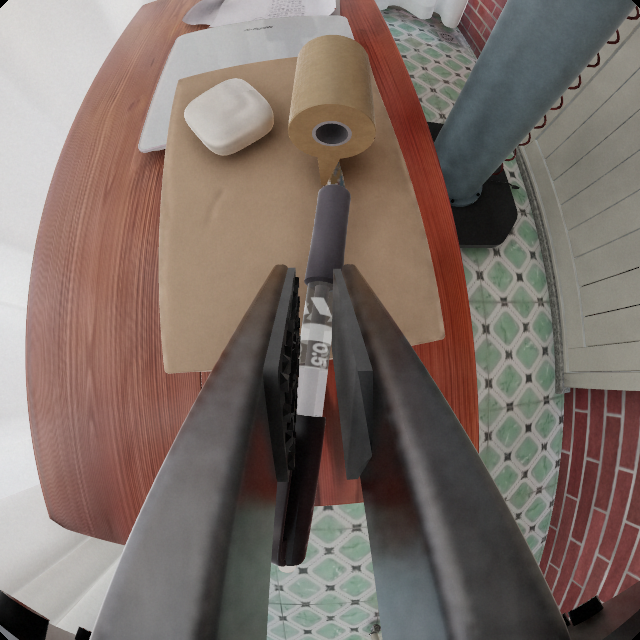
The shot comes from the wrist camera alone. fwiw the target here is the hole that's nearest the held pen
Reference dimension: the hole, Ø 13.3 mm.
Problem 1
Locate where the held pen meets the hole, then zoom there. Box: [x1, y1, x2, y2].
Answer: [230, 110, 420, 300]
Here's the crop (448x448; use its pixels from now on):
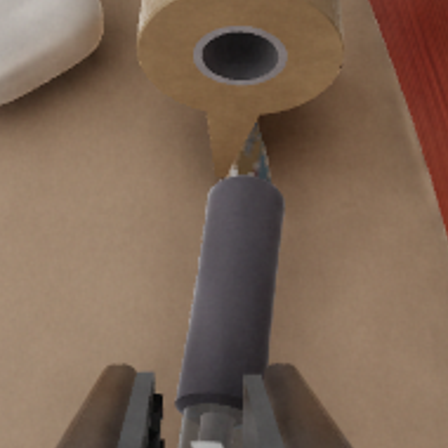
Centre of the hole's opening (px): (240, 56)
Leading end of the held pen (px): (256, 123)
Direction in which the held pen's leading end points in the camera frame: [0.12, -0.96, 0.24]
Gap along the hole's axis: 14 mm
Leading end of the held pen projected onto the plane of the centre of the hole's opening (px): (257, 63)
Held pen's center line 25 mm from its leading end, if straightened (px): (255, 252)
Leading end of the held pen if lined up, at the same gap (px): (239, 116)
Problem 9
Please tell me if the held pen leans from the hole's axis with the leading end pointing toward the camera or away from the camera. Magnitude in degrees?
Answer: 6.6° away
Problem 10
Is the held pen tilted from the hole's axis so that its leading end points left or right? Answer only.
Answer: Right
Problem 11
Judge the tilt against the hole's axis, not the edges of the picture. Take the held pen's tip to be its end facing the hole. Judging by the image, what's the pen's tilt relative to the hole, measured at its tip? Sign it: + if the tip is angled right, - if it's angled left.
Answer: 5.0°
